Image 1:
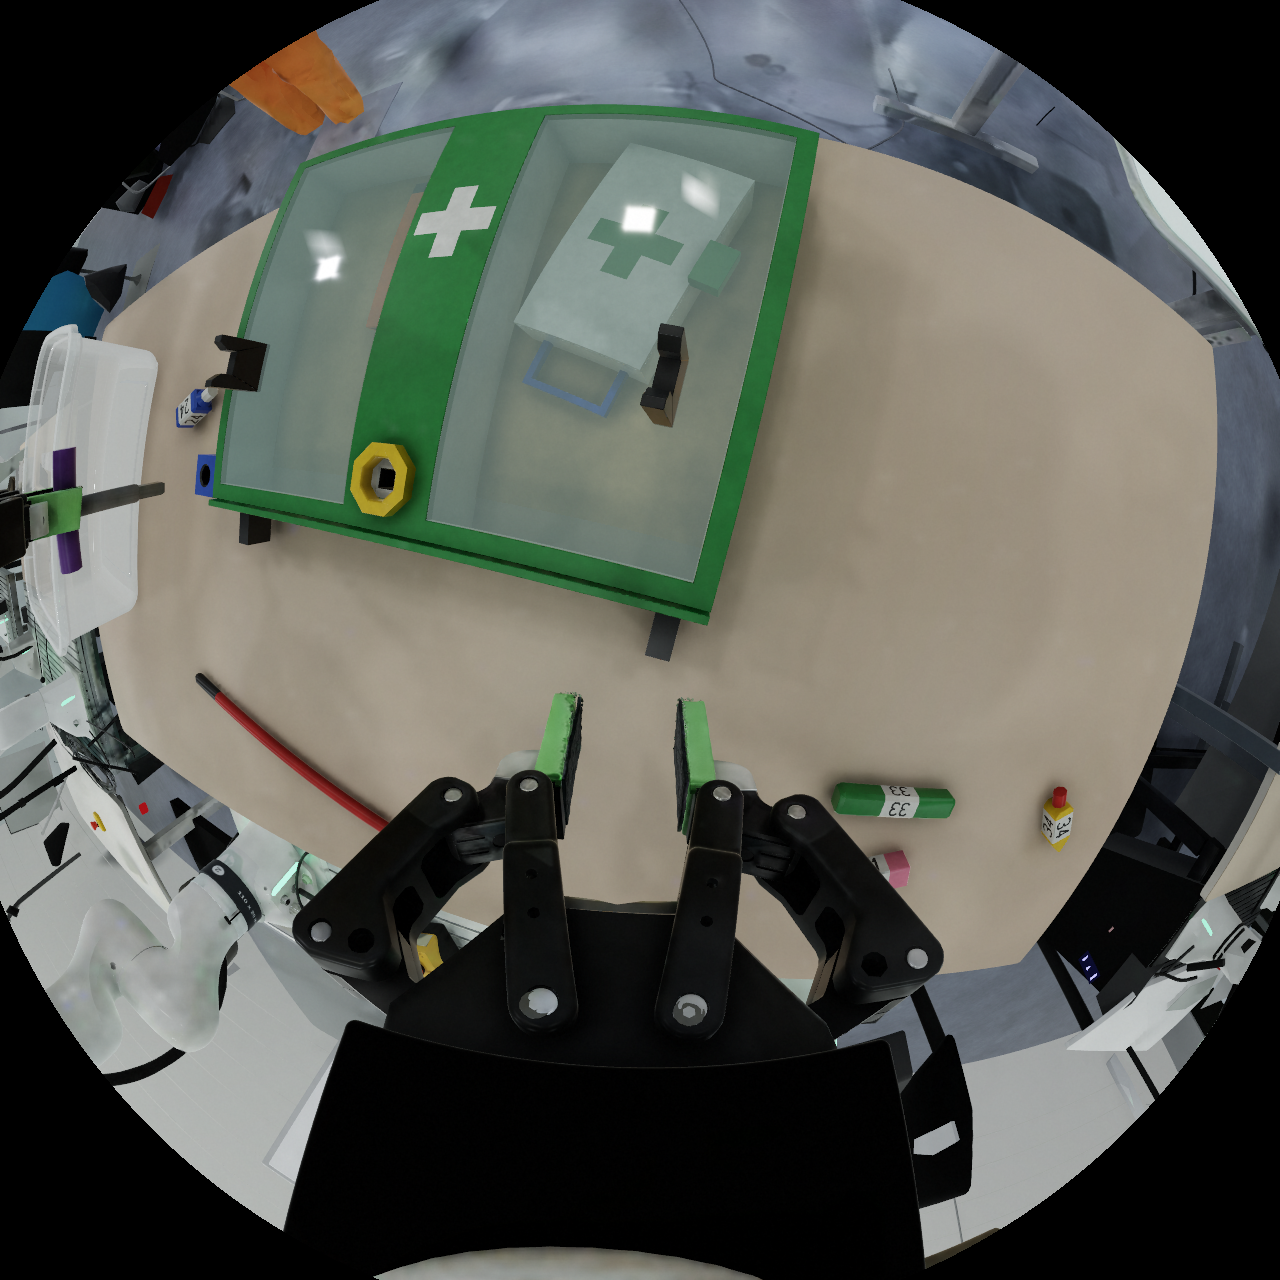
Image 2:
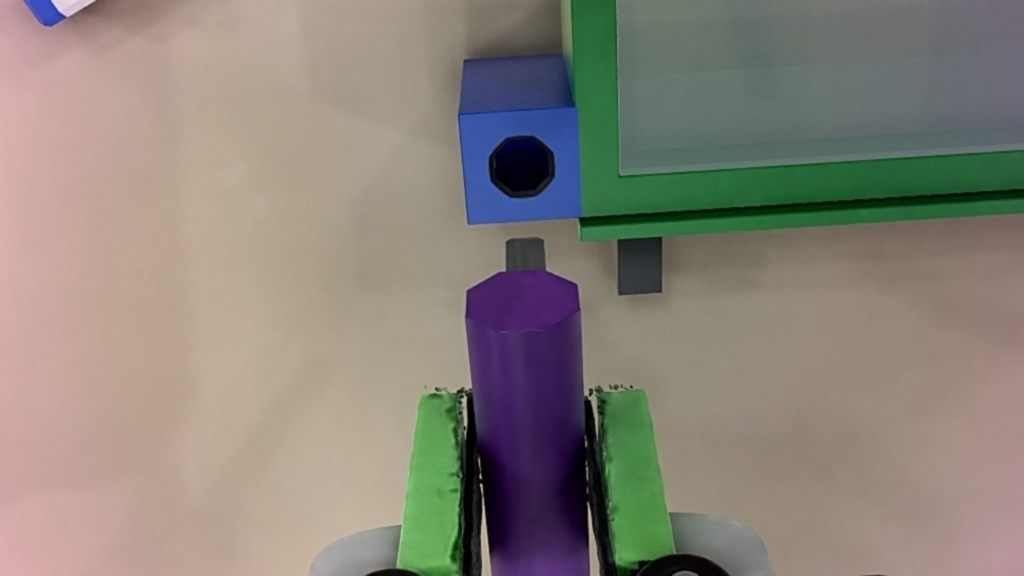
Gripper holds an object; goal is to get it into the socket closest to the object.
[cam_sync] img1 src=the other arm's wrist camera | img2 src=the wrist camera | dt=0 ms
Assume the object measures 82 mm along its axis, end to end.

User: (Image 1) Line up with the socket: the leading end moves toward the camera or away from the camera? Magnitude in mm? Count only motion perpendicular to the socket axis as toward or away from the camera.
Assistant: Toward, 1.0 mm

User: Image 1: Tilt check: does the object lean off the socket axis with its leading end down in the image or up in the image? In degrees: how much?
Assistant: Up, 4°

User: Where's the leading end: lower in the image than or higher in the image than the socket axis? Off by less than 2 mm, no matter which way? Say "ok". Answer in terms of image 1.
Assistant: Lower

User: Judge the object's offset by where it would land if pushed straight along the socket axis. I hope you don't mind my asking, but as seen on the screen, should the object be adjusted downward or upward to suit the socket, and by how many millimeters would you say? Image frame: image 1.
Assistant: Upward, 5.2 mm
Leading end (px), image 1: (163, 487)
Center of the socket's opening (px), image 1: (204, 475)
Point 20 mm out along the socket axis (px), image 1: (181, 477)
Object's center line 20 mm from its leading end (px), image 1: (138, 492)
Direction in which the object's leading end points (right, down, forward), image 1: [0.16, -0.35, 0.92]
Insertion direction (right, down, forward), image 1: [0.14, -0.28, 0.95]
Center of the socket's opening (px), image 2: (521, 167)
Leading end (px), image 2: (525, 250)
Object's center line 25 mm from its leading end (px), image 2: (527, 314)
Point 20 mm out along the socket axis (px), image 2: (523, 199)
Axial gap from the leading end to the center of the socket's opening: 34.9 mm
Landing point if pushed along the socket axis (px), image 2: (521, 188)
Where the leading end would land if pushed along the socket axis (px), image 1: (203, 483)
